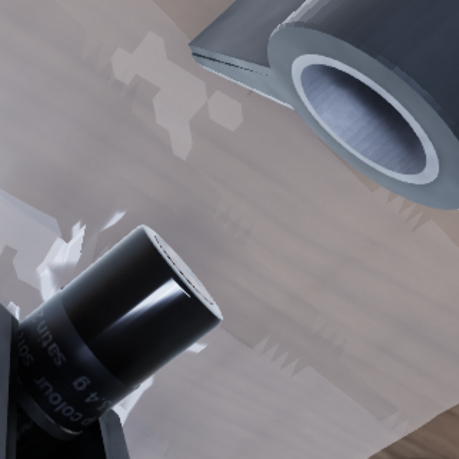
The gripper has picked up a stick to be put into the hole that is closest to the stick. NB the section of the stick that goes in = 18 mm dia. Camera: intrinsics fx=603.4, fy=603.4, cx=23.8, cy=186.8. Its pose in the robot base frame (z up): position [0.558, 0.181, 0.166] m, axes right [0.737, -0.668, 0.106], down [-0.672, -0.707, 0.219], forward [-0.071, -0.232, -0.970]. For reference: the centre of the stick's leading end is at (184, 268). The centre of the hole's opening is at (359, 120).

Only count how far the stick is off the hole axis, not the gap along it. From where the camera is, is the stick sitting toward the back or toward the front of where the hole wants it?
back
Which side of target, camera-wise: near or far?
Far.
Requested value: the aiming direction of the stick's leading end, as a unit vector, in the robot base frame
[0.99, 0.02, 0.13]
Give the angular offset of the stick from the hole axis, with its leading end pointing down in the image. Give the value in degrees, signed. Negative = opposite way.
3
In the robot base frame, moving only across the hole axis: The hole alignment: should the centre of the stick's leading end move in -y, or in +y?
+y
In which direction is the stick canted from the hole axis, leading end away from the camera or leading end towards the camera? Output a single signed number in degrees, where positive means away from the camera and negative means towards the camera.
-7
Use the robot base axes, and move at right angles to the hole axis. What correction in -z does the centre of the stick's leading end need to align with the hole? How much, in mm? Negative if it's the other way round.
-3.5
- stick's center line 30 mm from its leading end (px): (34, 387)
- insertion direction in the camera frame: [0.74, -0.67, -0.07]
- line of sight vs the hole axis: 69°
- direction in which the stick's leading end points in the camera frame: [0.73, -0.65, -0.20]
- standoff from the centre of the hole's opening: 31.0 mm
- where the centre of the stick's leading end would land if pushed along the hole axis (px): (348, 124)
